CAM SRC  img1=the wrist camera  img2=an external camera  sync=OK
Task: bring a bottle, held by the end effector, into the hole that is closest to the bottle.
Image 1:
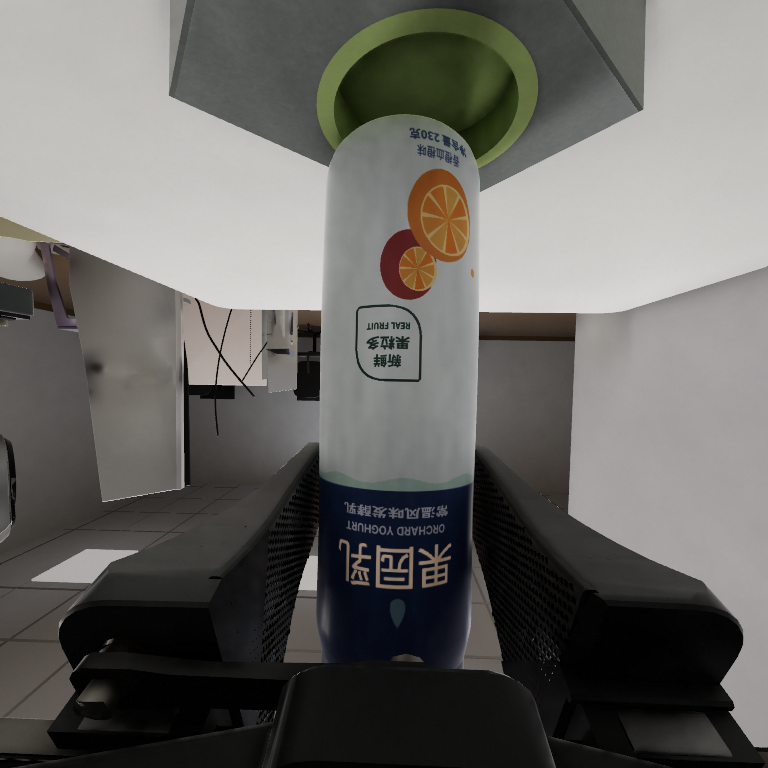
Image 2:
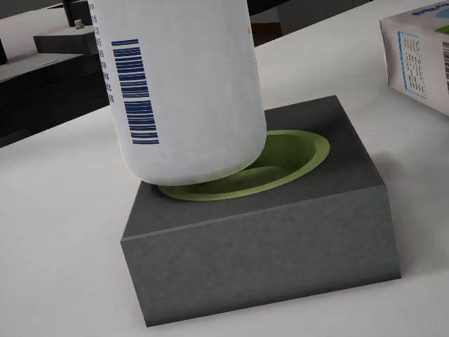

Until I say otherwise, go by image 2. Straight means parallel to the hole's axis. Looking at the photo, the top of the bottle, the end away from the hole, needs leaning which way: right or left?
left

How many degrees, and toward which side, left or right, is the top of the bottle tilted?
4 degrees, right

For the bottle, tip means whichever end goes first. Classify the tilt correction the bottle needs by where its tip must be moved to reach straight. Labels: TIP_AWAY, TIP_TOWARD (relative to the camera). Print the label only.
TIP_AWAY

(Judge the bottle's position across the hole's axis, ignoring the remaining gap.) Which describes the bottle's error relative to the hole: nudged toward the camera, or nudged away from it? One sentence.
It's nudged toward the camera.

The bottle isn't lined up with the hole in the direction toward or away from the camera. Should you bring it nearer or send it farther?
Farther

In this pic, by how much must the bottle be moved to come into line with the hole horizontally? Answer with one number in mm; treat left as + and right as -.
-15.1 mm
